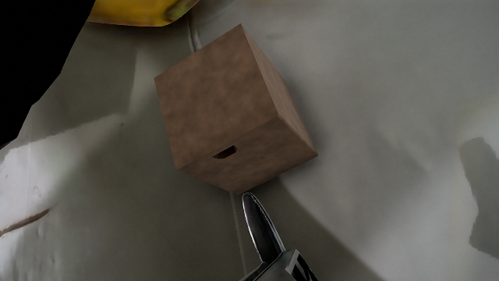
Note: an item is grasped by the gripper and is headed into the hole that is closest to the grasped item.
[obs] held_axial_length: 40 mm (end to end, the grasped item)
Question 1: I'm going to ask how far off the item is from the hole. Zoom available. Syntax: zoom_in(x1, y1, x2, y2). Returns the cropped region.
zoom_in(120, 51, 350, 281)
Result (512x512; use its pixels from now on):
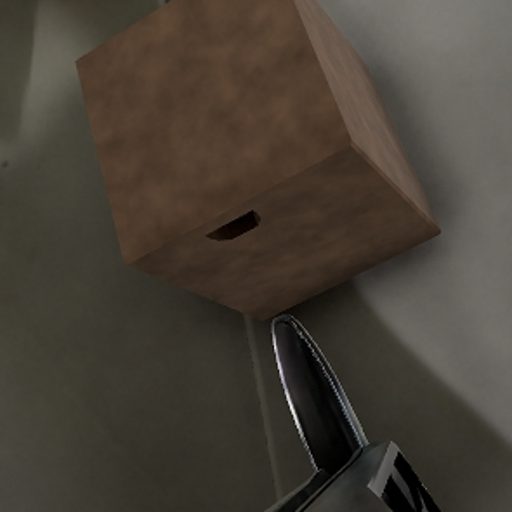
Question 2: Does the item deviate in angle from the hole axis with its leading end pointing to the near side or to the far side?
Near side
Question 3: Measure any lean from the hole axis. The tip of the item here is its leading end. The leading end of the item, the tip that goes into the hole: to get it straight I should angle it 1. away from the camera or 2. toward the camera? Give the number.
1
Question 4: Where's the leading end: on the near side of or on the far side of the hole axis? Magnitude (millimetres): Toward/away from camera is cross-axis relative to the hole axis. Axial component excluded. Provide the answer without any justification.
Near side, 8.8 mm
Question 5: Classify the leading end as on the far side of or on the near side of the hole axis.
Near side
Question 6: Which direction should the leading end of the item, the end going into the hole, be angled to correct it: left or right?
right
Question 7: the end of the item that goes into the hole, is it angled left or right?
left
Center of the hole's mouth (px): (236, 227)
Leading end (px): (284, 317)
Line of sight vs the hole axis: 63°
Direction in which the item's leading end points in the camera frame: [-0.39, -0.85, 0.34]
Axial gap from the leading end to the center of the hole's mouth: 19.2 mm
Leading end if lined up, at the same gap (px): (273, 343)
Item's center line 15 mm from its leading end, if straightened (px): (320, 425)
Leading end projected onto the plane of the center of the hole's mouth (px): (244, 196)
